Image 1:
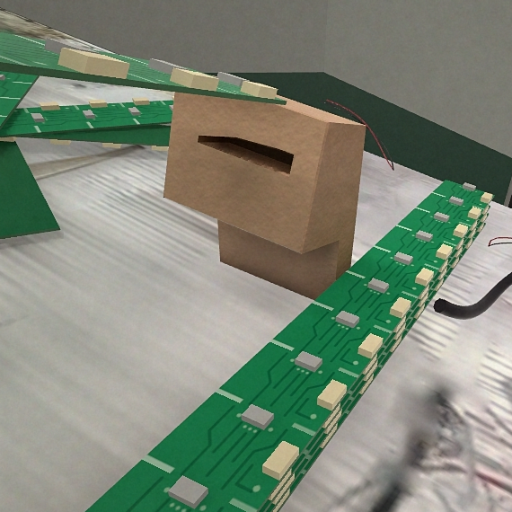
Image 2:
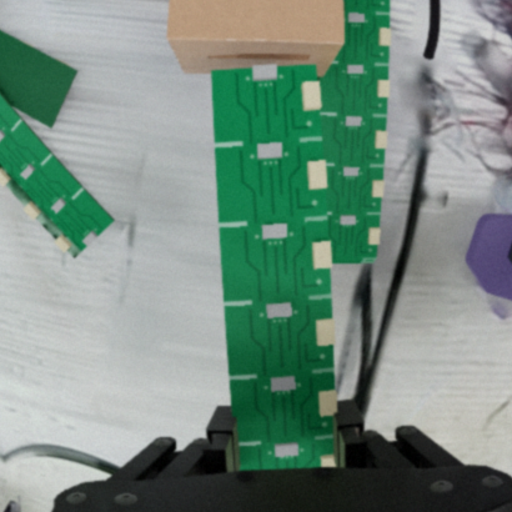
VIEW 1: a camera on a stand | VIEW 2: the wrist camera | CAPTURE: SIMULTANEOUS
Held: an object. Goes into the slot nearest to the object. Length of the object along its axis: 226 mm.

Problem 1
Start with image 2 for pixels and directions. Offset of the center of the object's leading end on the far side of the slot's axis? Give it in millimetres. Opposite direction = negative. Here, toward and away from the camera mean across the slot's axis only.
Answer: -18.9
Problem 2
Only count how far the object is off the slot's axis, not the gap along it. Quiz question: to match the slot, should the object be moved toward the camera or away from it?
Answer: Away from it
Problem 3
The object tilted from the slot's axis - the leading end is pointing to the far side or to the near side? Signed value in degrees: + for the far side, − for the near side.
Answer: 0
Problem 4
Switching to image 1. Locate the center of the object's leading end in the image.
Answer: x=237, y=82
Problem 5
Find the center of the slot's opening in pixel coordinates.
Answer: x=244, y=148
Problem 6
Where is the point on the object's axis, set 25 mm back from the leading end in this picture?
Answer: x=167, y=70
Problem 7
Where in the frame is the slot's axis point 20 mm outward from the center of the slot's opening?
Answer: x=192, y=148
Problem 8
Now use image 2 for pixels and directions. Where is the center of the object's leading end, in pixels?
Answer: x=263, y=66
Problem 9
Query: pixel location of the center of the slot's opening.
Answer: x=258, y=55
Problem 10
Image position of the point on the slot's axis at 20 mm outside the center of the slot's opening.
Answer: x=257, y=115
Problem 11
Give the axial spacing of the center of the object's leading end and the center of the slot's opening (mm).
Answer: 8.6
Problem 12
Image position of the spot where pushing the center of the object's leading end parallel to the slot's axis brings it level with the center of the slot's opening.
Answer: x=264, y=37
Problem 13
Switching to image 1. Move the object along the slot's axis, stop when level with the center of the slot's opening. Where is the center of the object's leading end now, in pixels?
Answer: x=258, y=86
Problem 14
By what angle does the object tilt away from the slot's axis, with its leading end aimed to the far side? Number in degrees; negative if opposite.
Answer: 5
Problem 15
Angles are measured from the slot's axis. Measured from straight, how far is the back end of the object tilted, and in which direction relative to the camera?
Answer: 5°, toward the camera
